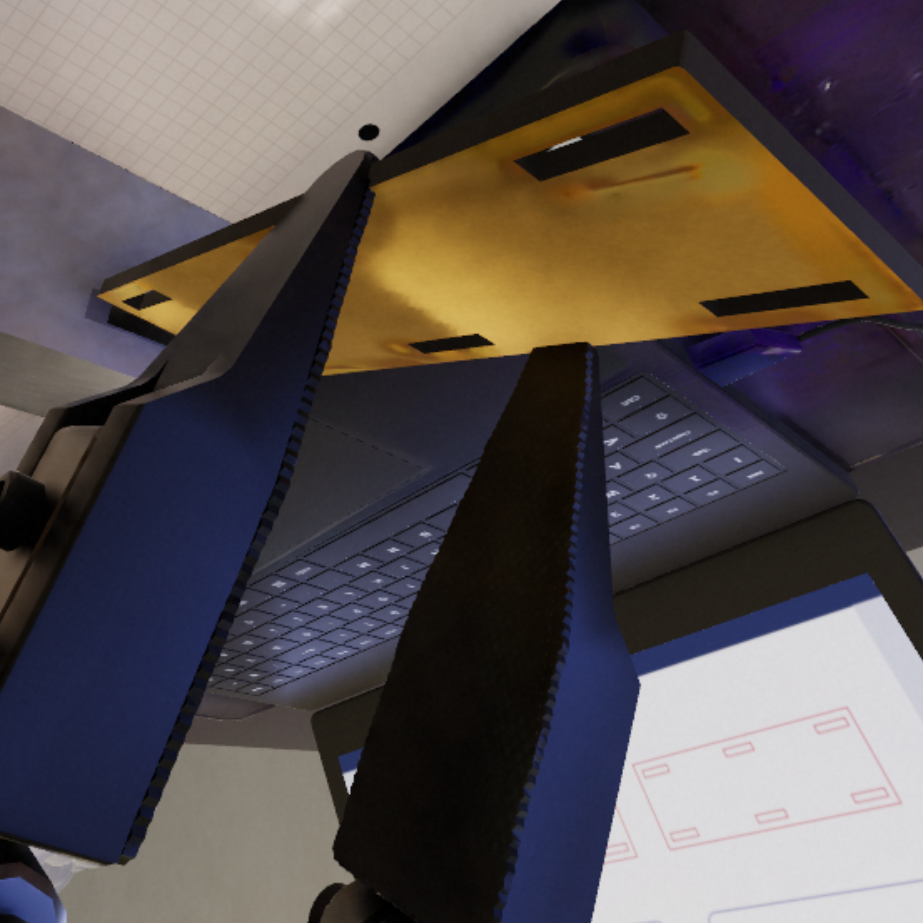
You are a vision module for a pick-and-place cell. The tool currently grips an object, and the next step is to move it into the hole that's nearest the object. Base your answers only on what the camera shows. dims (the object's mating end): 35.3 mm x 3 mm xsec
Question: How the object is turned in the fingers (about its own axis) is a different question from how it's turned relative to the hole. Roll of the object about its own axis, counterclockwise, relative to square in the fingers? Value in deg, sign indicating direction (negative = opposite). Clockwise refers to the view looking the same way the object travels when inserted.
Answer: +5
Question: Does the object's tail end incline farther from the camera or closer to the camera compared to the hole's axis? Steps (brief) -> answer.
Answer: If it were straight, the object would be seen about 34° from end-on
It's seen about 27° from end-on
Its tail end leans 34 - 27 = 7° closer to the camera, so its leading end points farther from the camera
So: closer
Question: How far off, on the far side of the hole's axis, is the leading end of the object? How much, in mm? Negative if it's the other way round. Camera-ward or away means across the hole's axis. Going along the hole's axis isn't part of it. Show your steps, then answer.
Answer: Leading end at (190, 333), hole at (199, 345)
Gap along the axis ≈ 5.7 mm
Pushed straight in, it lands at (172, 337)
Its miss has a component of 23.7 px closer to the camera
Scale that way ≈ 4.71 px/mm
Offset = 23.7 / 4.71 = 5.0 mm
So: -5.0
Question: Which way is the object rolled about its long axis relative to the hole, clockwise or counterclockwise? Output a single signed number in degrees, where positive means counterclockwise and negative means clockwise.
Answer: -6
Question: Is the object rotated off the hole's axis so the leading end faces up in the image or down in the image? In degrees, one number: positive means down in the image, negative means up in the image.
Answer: 0
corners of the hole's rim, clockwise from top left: (113, 298), (278, 364), (274, 386), (106, 323)
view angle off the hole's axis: 34 degrees
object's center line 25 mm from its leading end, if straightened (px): (281, 311)
